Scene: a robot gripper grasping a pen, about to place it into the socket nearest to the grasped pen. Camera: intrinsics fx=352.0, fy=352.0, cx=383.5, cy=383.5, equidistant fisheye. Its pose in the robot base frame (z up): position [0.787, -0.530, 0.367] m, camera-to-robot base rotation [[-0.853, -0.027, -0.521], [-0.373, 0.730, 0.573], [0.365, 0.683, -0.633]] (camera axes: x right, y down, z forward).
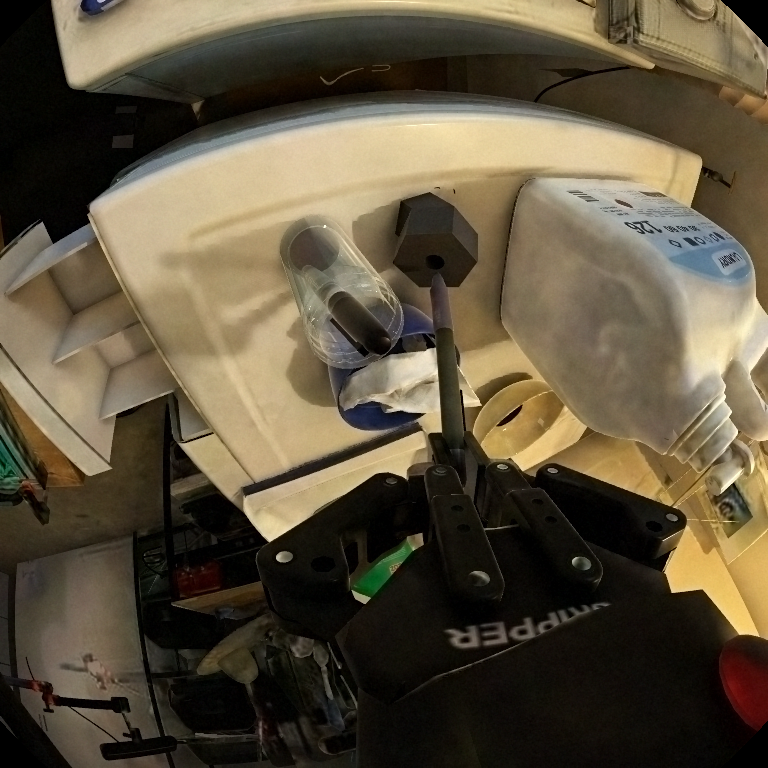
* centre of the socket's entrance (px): (434, 262)
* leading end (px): (436, 273)
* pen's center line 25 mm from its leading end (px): (440, 302)
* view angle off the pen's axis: 43 degrees
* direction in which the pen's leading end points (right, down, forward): [0.01, -0.87, 0.49]
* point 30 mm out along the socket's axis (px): (429, 297)
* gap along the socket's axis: 6 mm
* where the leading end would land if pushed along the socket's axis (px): (437, 266)
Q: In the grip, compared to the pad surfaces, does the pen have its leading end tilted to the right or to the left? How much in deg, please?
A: 1 degree right
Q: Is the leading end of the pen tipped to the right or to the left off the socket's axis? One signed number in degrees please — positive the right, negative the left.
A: -9
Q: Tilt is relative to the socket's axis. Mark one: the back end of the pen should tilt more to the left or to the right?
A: left
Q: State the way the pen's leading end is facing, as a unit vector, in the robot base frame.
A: [-0.24, -0.36, -0.90]
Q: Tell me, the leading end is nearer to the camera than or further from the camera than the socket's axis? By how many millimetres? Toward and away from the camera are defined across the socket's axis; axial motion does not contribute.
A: 3 mm further
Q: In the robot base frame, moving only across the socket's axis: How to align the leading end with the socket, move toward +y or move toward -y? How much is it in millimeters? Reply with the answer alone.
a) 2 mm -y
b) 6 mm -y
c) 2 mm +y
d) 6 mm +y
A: a
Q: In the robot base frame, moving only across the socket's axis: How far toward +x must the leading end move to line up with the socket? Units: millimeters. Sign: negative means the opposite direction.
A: 4
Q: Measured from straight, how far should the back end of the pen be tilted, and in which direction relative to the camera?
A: 3°, away from the camera
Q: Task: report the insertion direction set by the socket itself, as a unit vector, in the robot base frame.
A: [-0.35, -0.46, -0.82]
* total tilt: 10 degrees
